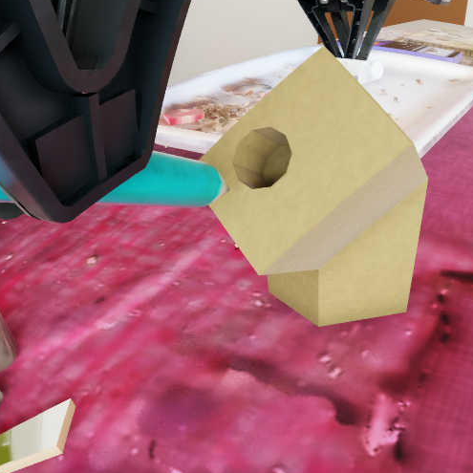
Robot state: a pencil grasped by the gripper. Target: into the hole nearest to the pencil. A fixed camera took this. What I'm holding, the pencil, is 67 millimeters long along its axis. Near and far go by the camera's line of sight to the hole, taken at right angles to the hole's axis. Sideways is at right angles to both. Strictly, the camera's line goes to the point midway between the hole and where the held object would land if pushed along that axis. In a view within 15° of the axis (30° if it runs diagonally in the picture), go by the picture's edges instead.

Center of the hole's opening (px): (261, 157)
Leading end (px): (227, 189)
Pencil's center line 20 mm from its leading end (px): (155, 179)
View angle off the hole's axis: 28.1 deg
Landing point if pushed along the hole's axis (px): (252, 196)
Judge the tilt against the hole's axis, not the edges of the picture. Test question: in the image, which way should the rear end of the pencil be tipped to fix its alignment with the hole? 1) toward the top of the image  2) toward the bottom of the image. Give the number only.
1
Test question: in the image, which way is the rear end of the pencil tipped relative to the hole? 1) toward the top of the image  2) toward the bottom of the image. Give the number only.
2
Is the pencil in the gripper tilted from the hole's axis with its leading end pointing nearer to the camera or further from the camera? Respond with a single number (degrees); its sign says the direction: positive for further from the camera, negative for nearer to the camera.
1.7
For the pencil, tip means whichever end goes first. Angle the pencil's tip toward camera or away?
toward
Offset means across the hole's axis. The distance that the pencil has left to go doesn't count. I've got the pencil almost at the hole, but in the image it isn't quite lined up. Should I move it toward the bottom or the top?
top
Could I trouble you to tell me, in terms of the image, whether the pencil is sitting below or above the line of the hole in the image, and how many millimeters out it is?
Below, 7.4 mm
